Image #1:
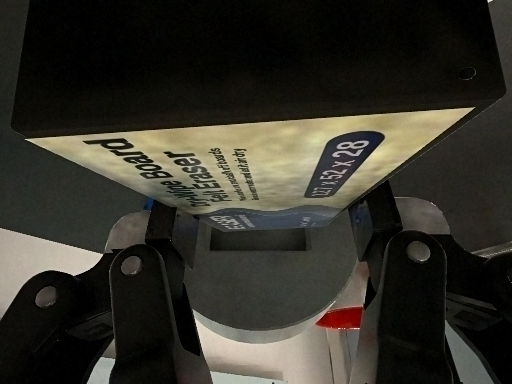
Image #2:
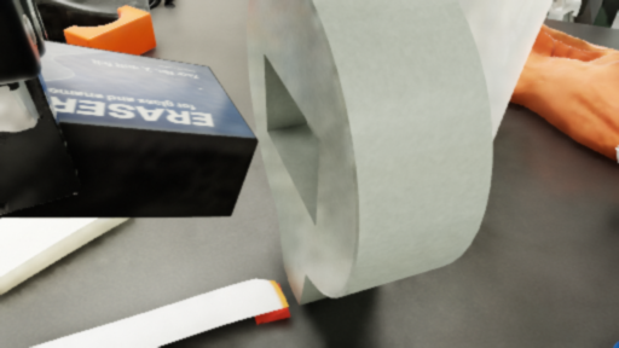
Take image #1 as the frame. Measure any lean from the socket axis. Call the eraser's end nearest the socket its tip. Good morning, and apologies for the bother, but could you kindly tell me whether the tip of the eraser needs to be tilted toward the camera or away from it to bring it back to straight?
Toward
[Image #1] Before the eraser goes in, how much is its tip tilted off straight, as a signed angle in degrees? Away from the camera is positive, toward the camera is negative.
+22°
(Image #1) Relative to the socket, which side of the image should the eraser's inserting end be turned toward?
Left
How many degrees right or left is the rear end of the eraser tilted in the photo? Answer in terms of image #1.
3° left.
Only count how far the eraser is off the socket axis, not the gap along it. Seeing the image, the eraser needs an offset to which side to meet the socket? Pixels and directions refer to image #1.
The left
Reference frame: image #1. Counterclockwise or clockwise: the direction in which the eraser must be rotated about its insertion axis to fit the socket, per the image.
clockwise
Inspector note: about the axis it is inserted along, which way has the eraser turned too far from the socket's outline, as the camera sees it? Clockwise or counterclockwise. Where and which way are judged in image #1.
counterclockwise
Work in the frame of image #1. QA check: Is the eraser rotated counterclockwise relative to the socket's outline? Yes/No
Yes
